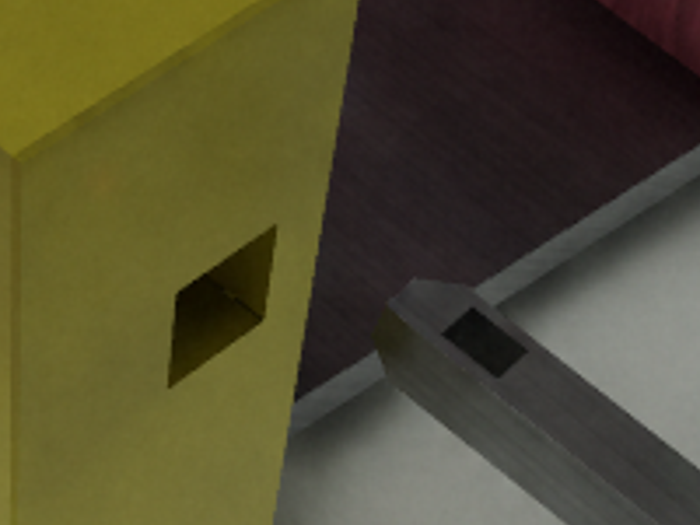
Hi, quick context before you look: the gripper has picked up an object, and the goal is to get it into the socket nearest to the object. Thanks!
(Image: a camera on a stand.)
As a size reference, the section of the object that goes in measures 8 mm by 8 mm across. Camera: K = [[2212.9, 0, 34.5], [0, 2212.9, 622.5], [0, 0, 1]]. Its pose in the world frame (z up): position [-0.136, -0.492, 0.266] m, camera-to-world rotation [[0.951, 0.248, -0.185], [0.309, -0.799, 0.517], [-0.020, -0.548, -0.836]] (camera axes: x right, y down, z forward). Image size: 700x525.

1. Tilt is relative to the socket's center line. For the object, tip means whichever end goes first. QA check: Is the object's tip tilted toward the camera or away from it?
The tip is tilted 9.9° toward the camera.
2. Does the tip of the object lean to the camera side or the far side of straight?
It leans to the camera side, by 9.9°.
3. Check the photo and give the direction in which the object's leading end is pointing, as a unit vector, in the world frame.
[-0.89, 0.42, 0.16]
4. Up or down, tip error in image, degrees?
Up 1.8°
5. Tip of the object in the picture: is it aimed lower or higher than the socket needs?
higher
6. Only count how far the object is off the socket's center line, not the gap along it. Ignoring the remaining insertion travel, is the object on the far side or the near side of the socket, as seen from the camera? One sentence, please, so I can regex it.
It is on the far side.
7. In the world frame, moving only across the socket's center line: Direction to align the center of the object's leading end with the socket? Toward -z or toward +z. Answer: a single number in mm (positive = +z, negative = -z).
-3.5
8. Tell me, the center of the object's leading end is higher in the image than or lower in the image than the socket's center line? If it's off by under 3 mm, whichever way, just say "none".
higher
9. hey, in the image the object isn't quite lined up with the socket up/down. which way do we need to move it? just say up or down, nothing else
down
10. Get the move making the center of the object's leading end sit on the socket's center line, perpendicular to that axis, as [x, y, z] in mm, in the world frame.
[-4.5, -8.0, -3.5]
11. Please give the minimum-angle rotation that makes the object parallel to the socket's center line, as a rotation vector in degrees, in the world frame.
[-4, -8, -4]
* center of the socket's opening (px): [221, 307]
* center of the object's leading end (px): [393, 306]
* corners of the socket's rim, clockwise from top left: [176, 292], [278, 222], [264, 320], [167, 390]
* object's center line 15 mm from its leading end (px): [519, 407]
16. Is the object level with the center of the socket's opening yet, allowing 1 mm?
no
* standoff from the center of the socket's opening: 12.9 mm
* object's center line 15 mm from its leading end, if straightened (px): [517, 398]
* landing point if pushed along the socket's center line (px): [291, 232]
